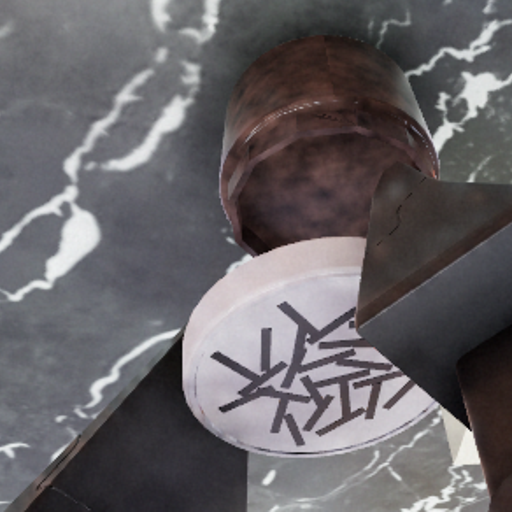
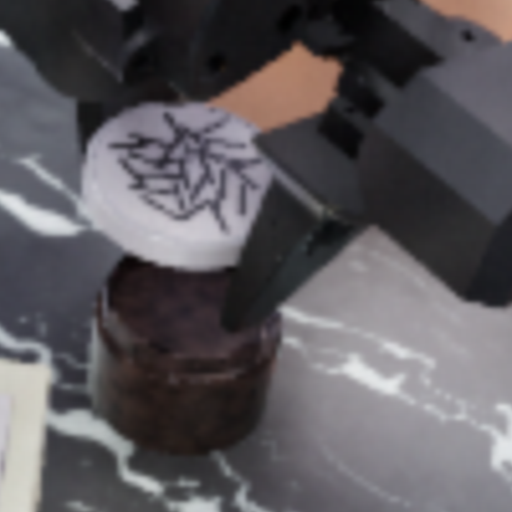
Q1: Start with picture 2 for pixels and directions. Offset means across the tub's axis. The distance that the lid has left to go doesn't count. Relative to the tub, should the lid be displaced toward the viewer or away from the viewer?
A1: Toward the viewer
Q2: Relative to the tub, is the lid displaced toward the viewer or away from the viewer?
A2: Away from the viewer
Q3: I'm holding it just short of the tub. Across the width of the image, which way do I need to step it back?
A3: To the right.
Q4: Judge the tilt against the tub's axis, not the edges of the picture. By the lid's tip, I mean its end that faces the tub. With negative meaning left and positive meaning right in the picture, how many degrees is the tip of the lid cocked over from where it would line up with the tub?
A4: -2°
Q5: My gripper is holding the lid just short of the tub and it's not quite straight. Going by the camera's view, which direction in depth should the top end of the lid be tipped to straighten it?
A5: Away from the camera
